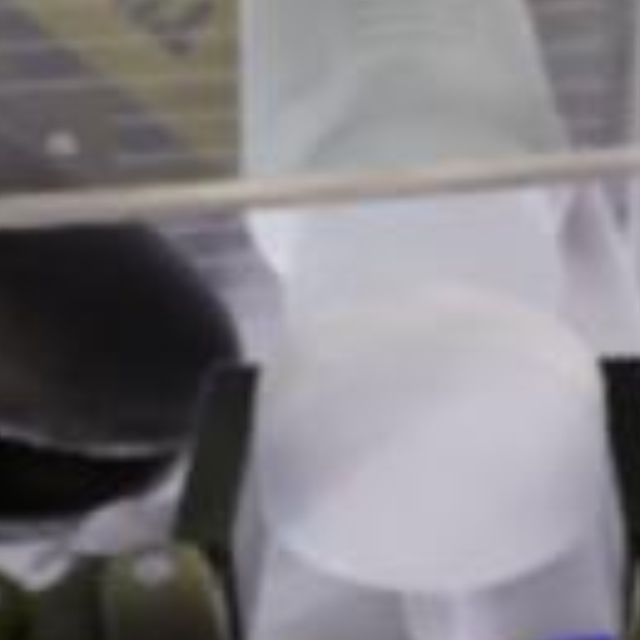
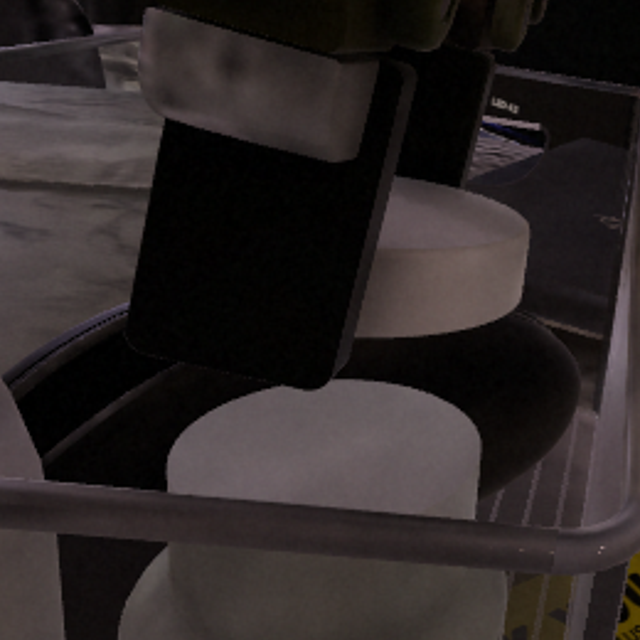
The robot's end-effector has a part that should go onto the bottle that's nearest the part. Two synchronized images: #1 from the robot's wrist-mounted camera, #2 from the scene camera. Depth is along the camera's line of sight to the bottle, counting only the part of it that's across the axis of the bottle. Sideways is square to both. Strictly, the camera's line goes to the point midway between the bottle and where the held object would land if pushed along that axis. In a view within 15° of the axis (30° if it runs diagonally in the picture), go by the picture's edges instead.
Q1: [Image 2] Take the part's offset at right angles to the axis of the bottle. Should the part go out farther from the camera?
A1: No
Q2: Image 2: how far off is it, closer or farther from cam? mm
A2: farther, 1.9 mm
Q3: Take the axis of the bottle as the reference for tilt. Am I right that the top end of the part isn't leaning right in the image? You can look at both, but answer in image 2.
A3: No
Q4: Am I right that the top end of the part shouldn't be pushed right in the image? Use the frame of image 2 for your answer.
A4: Yes
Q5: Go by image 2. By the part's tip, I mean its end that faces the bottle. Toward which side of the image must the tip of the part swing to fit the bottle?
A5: Right
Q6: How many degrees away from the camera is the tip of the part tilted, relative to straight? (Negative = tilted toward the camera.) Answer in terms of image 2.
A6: -5°
